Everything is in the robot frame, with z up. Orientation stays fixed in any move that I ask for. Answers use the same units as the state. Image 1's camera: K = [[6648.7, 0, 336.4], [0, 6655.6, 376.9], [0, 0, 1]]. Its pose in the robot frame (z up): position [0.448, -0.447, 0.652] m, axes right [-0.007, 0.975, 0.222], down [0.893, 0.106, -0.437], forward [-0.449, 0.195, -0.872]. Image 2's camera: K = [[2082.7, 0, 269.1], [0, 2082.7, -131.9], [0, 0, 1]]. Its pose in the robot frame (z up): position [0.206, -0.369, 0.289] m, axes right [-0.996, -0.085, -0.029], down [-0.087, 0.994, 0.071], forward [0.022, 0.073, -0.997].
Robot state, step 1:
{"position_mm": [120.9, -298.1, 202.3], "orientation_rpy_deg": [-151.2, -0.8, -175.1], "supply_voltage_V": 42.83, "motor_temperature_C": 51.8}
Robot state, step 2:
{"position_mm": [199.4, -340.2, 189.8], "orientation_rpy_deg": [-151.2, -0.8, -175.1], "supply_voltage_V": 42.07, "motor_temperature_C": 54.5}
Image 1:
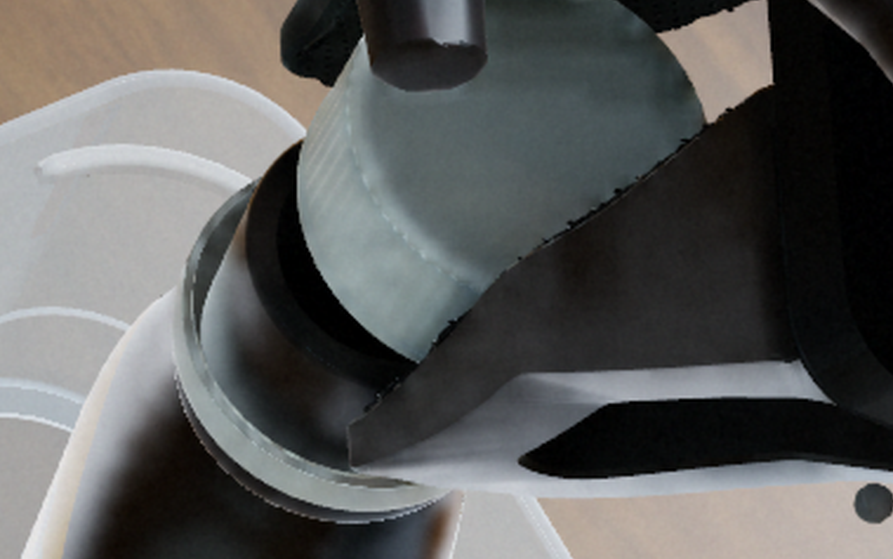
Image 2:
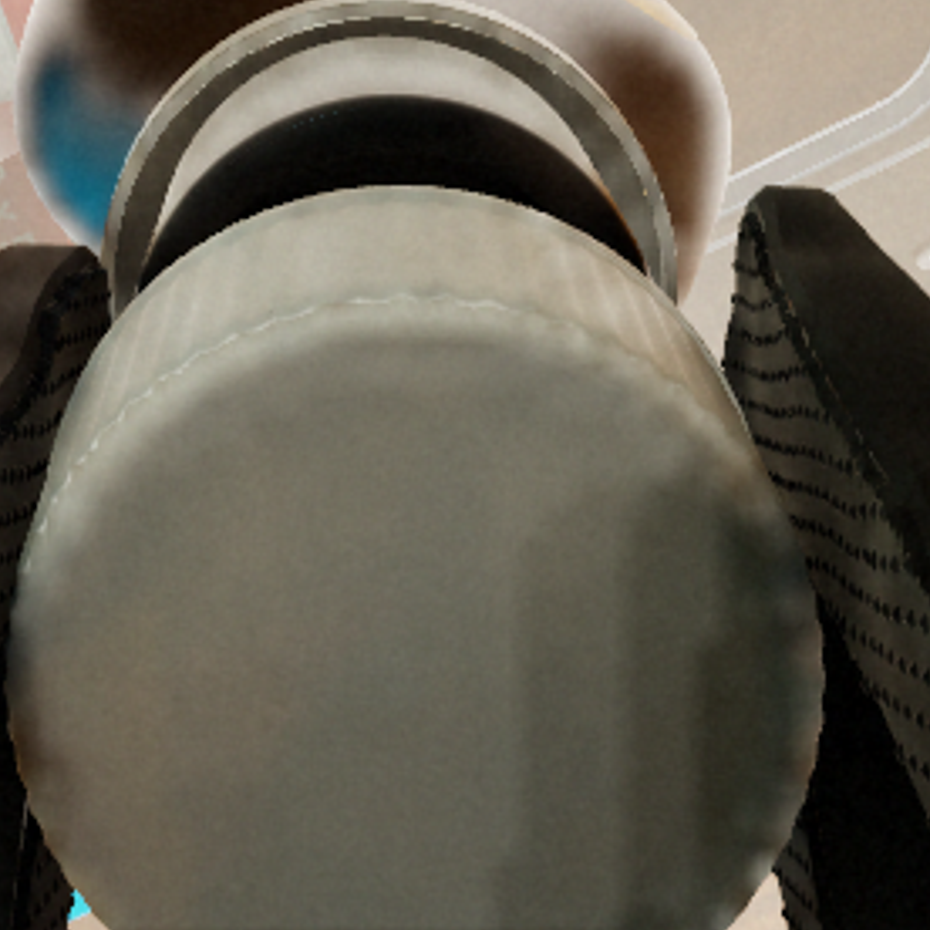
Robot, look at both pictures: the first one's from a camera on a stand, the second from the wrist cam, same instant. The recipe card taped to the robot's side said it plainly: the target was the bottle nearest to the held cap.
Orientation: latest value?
[-151.2, -0.8, -175.1]
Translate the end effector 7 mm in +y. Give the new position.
[199.4, -333.2, 189.8]
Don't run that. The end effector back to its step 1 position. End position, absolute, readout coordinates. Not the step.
[120.9, -298.1, 202.3]
